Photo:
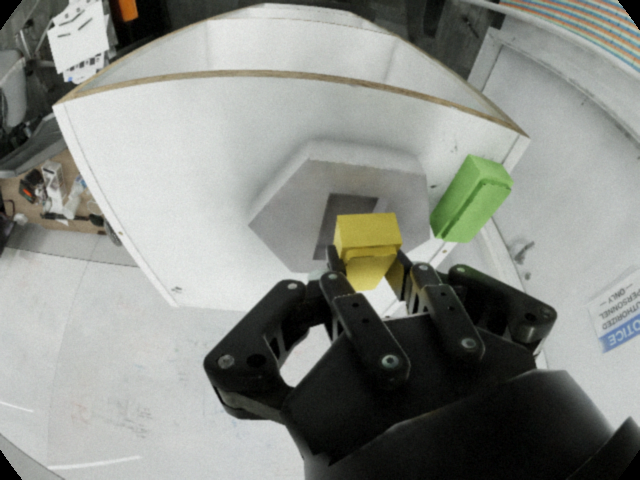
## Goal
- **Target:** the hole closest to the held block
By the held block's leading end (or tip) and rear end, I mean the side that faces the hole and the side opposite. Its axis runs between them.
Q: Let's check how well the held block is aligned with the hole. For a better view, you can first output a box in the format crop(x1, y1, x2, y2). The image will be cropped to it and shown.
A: crop(250, 160, 410, 320)
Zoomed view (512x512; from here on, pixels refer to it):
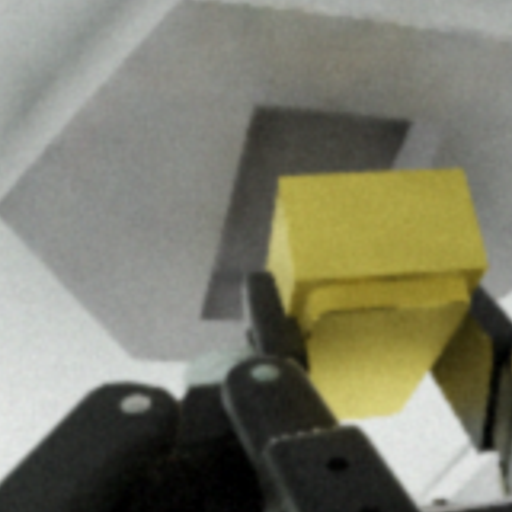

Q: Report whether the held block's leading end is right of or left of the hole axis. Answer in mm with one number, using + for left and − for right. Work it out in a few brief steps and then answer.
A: Leading end at (345, 262), hole at (309, 234)
Gap along the axis ≈ 8.5 mm
Pushed straight in, it lands at (340, 229)
Its miss has a component of 31.3 px right
Scale that way ≈ 4.86 px/mm
Offset = 31.3 / 4.86 = 6.4 mm
Final answer: -6.4

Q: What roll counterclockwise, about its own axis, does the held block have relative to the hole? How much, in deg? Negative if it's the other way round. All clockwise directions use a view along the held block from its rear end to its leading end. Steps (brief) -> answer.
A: Across its leading end, its midline runs from (266, 267) to (422, 257)
Matched to the hole, that would run from (268, 262) to (418, 262)
So it's rolled about 8° counterclockwise
Final answer: 8

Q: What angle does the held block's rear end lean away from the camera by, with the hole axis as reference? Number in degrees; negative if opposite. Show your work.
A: If it were straight, the held block would be seen about 54° from end-on
It's seen about 63° from end-on
Its rear end leans 63 - 54 = 9° away from the camera, so its leading end points towards the camera
Final answer: 9
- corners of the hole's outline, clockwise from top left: (254, 103), (449, 125), (348, 327), (199, 319)
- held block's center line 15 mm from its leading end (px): (357, 331)
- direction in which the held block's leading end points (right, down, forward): [-0.09, -0.88, 0.48]
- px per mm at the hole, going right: 4.9
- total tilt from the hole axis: 9 degrees
